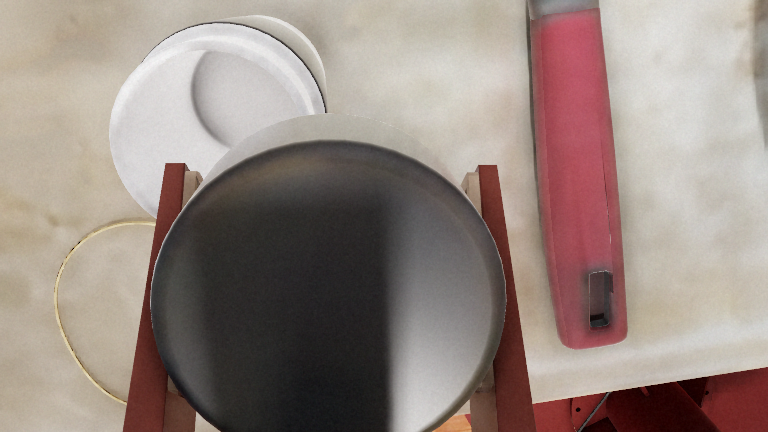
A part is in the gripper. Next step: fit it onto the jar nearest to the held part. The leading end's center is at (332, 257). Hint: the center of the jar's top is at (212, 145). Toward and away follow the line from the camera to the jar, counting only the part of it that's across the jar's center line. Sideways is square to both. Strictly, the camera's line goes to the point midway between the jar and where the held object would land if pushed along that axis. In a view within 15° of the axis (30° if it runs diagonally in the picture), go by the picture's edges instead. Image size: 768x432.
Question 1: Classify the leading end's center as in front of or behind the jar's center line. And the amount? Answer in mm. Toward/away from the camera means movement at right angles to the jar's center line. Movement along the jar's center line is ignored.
4 mm behind
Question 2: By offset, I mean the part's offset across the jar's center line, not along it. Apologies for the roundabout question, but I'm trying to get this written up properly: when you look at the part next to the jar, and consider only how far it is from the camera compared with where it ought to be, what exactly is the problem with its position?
It's too far from the camera
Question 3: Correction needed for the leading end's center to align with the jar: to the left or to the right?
Left
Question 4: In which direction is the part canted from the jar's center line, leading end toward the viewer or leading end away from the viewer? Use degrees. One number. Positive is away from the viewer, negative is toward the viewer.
0
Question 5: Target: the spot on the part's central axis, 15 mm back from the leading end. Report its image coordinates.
(332, 295)
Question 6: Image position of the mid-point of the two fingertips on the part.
(334, 190)
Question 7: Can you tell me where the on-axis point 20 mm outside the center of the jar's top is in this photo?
(192, 168)
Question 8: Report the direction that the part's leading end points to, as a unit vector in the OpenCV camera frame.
[-0.08, -0.32, 0.94]
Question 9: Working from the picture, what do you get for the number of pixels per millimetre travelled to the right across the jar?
5.0
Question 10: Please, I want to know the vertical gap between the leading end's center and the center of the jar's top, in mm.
29
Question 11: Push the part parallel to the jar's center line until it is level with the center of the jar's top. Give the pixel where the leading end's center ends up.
(332, 206)
